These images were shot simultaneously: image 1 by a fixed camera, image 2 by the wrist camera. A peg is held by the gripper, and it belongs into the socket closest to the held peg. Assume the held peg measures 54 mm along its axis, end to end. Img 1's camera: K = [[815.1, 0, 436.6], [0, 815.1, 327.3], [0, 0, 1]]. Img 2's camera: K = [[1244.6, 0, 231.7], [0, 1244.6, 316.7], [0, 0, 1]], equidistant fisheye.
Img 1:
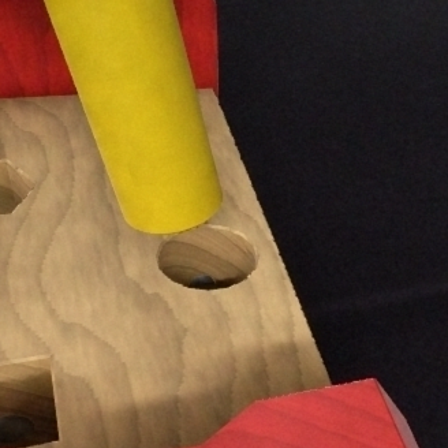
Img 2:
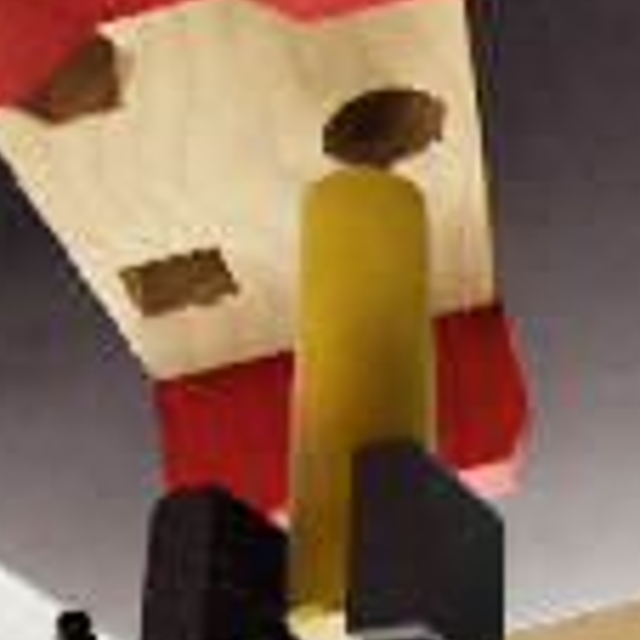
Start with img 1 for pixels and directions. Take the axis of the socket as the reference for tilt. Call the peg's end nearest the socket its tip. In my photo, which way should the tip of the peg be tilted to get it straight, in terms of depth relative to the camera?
Away from the camera

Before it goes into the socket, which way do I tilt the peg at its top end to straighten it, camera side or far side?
Camera side

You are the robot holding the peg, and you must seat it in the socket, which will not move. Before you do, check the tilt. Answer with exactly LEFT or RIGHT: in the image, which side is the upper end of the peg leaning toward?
LEFT

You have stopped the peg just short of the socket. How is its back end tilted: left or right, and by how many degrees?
Left, 11°

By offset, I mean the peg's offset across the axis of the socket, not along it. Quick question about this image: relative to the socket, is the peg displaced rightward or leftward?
It's displaced leftward.

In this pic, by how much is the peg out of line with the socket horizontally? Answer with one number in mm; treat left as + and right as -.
+5 mm
